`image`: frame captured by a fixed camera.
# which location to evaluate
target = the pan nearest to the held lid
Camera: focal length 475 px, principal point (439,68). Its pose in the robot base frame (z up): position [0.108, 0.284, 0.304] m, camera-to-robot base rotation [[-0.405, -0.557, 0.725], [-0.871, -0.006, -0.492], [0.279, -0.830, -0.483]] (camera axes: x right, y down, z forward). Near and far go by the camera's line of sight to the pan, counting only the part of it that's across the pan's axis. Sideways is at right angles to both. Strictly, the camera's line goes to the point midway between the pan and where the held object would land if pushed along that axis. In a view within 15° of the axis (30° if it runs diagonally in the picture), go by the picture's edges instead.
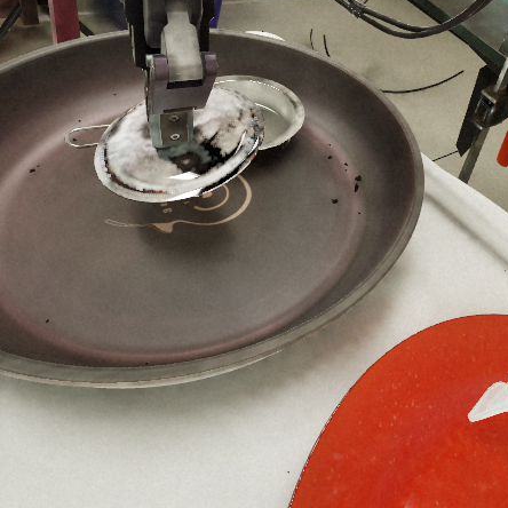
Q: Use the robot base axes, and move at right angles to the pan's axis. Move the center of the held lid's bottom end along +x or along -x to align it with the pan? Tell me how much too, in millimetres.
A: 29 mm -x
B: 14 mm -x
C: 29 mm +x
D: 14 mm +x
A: D
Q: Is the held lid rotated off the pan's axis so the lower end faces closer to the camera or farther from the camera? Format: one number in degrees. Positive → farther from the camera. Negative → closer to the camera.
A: 5.9
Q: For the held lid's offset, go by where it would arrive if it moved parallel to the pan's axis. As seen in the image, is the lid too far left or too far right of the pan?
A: Too far left
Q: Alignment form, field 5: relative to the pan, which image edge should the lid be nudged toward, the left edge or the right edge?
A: Right edge
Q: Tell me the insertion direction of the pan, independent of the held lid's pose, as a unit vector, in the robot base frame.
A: [0.00, 0.00, -1.00]
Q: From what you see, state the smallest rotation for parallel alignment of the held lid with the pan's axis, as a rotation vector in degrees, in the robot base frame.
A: [13, 5, 0]
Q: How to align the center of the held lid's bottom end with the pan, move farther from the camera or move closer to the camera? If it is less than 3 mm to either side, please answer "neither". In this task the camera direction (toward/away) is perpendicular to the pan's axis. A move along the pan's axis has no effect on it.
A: Farther
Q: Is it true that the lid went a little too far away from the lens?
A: No
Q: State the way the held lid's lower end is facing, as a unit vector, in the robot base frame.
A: [0.09, -0.23, -0.97]
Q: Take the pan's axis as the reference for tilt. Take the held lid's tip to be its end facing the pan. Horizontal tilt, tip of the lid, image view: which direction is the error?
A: Right
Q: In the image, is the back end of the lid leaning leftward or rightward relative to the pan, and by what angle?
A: Leftward, 13.0°
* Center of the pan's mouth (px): (207,138)
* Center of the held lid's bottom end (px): (184,138)
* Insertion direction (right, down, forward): [-0.28, 0.83, 0.48]
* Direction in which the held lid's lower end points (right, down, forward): [-0.10, 0.76, 0.64]
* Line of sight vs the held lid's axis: 44.9 deg
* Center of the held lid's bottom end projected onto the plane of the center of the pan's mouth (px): (184,154)
